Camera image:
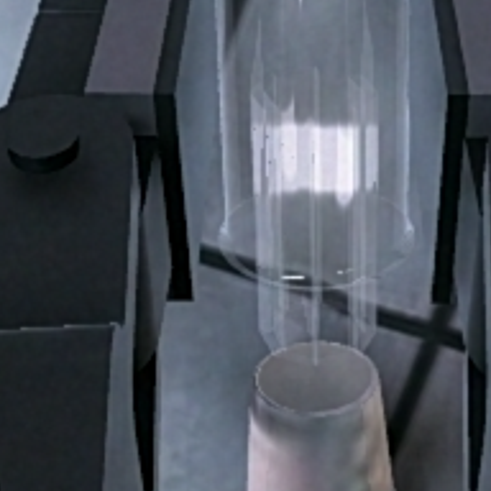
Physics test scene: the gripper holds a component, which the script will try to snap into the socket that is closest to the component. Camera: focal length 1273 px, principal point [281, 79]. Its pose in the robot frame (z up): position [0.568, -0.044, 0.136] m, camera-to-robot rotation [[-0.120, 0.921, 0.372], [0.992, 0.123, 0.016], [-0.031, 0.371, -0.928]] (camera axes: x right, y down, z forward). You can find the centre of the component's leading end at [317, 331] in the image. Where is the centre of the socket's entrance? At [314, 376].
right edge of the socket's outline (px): [372, 373]
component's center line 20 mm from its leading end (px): [315, 172]
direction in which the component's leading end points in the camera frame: [0.02, 0.91, 0.42]
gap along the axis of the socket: 9 mm
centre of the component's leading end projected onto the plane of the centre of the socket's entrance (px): [320, 394]
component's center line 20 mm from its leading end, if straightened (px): [310, 169]

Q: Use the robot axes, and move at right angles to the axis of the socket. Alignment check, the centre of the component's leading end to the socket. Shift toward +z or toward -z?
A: -z

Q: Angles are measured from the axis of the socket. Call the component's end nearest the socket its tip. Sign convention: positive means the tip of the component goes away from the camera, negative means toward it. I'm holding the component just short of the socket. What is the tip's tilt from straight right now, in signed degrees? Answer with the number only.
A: 2

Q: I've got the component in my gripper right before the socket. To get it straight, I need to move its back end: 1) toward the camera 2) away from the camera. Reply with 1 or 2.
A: 2

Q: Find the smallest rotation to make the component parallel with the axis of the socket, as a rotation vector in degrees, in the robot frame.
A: [0, -2, 2]

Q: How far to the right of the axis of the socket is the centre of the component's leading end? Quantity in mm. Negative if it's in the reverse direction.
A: +1

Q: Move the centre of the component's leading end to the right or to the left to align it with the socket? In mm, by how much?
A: left, 1 mm

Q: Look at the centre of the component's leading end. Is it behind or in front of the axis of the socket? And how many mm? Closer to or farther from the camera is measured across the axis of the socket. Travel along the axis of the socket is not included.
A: in front, 4 mm

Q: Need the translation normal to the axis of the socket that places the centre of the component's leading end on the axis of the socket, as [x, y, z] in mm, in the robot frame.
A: [0.1, -0.7, -3.6]

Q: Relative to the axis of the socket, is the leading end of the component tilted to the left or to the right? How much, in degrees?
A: left, 1°
